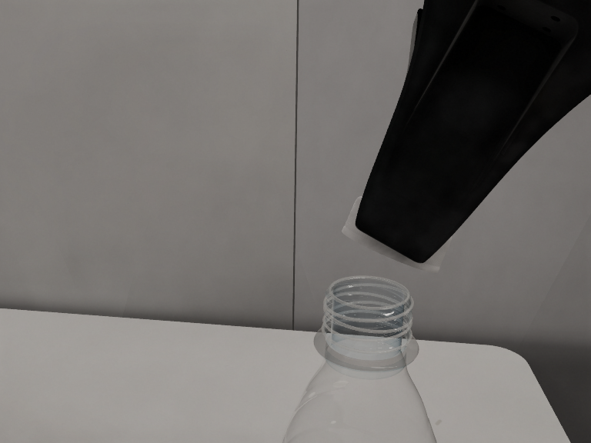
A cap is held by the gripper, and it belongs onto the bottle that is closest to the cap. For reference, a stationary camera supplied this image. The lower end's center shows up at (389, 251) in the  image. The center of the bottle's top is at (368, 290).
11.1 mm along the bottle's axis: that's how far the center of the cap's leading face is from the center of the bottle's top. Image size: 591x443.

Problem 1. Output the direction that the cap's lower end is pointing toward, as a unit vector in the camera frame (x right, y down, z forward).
[-0.38, 0.92, 0.12]
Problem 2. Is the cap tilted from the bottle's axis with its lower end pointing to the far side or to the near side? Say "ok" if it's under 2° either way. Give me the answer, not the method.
Near side
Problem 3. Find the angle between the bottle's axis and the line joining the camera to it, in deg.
67
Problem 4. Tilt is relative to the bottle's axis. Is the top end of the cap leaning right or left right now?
Right
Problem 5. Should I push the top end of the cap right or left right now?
Left
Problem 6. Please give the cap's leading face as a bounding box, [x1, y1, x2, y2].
[341, 230, 437, 273]
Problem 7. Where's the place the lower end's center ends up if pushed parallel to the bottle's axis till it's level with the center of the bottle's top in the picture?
(386, 284)
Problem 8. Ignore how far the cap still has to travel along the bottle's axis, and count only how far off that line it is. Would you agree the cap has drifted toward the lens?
No
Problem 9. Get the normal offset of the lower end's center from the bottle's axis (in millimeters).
7.9
